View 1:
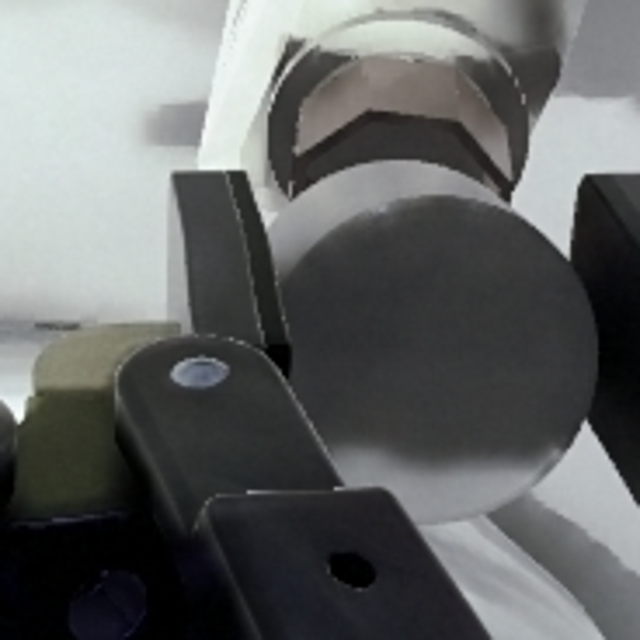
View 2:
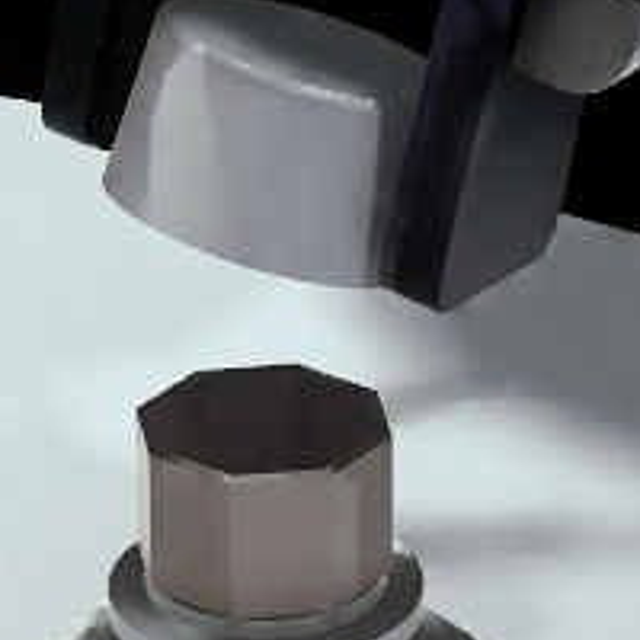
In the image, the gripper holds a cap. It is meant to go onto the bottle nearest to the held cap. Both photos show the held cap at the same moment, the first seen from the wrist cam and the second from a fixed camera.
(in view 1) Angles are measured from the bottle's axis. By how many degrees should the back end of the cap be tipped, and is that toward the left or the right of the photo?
10°, toward the left.

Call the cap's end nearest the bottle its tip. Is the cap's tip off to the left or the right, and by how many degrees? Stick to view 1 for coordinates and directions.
The left, 10°

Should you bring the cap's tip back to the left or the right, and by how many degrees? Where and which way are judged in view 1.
The right, 10°

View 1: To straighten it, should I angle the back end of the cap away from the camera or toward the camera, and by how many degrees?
Away from the camera, 18 degrees
